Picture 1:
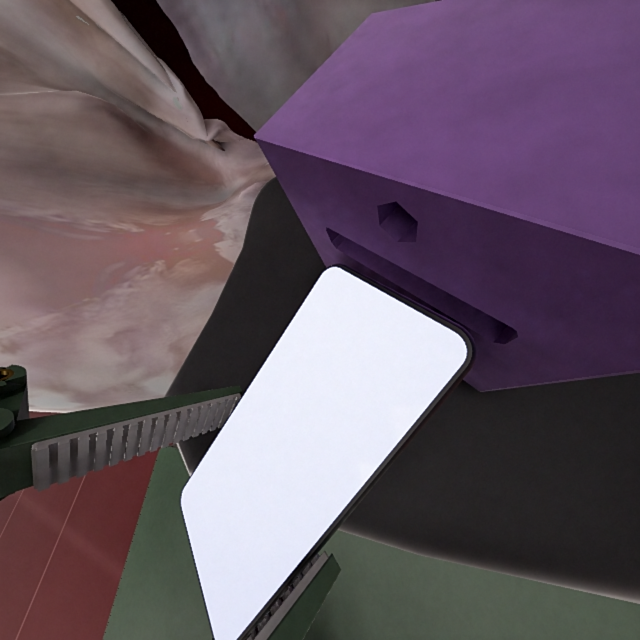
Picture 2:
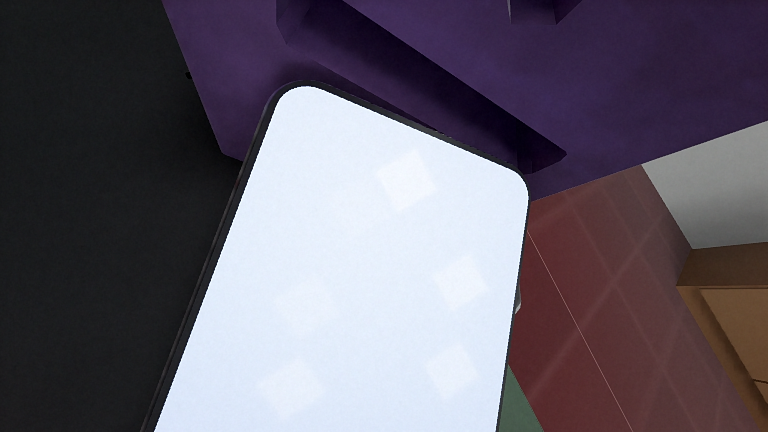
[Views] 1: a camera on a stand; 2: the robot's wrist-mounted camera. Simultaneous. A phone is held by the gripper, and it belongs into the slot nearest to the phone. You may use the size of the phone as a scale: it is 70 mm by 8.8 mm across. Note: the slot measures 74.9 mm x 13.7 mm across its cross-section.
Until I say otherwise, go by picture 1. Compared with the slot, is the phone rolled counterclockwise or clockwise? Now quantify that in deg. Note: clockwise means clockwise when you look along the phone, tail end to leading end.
counterclockwise, 5 degrees

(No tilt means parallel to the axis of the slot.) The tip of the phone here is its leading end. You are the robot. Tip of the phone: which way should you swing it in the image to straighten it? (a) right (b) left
a

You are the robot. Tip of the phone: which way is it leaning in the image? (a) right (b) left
b

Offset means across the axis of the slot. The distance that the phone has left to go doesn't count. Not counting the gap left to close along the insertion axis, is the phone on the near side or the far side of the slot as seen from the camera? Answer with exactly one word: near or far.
far

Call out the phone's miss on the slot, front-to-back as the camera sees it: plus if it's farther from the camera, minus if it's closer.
+7 mm

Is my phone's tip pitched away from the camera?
No.

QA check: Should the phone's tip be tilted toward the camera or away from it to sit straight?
The tip should be tilted 11° away from the camera.

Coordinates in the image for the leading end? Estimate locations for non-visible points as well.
(393, 291)

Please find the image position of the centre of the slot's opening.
(397, 276)

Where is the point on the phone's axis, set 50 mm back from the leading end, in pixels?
(324, 389)

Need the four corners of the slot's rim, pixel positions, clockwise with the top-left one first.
(324, 225), (523, 333), (500, 346), (333, 246)

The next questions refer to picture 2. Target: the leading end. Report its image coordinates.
(422, 131)

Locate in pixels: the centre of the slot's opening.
(440, 103)

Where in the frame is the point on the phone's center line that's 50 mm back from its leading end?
(374, 332)

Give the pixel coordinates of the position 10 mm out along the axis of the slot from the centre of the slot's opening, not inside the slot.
(435, 135)

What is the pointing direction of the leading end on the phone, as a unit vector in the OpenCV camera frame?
[0.24, -0.95, 0.17]

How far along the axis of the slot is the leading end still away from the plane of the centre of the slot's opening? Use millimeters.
3 mm

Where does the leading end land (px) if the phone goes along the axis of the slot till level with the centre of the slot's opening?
(423, 123)

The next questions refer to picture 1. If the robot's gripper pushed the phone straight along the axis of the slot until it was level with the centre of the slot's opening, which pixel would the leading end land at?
(398, 286)

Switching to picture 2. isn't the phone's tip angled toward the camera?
yes

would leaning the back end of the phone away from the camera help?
no
